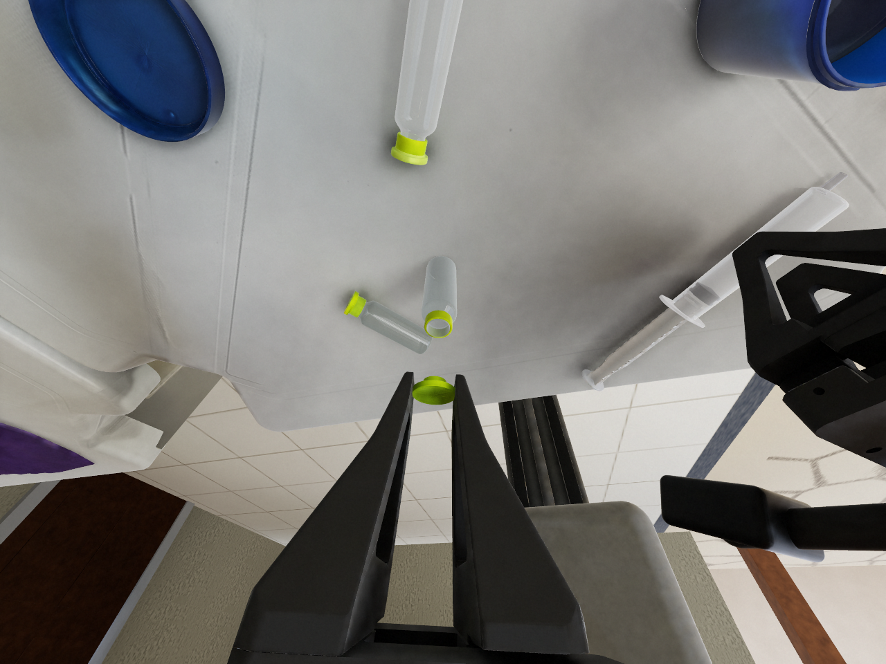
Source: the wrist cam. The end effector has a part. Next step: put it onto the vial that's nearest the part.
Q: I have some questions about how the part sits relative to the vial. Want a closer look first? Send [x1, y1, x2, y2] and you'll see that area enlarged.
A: [380, 280, 530, 430]
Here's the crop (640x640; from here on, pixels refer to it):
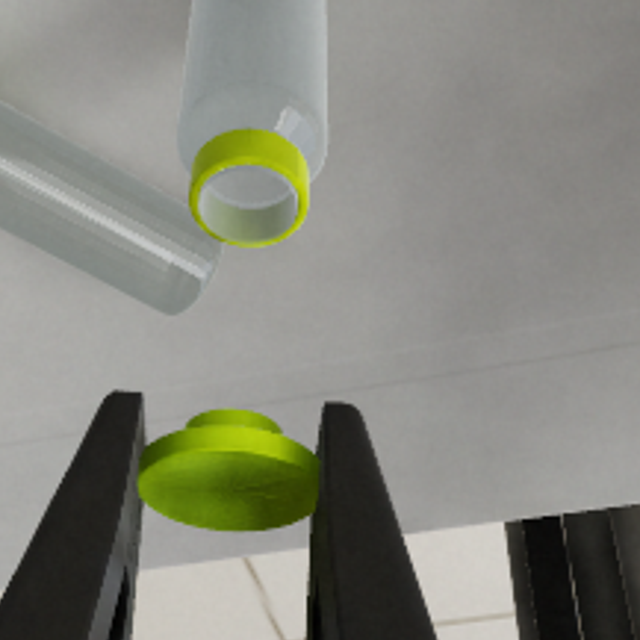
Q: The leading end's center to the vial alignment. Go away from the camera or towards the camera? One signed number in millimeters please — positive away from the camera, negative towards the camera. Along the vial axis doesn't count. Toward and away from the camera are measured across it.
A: +2.8
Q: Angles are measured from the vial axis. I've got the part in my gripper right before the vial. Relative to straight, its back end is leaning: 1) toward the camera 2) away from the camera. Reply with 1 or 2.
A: 2
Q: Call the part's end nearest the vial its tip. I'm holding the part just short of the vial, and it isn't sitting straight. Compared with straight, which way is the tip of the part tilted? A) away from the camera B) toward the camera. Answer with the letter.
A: B
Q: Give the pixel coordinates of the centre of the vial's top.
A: (248, 205)
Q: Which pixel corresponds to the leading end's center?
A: (233, 431)
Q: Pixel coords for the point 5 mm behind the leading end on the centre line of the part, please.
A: (231, 479)
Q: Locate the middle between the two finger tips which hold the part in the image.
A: (232, 427)
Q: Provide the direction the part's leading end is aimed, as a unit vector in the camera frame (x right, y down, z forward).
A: [0.04, -0.80, 0.60]
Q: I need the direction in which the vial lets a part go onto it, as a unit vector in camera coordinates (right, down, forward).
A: [0.03, -0.67, 0.74]
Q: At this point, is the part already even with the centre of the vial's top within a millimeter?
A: no
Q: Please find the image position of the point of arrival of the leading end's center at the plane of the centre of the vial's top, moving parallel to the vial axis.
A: (249, 187)
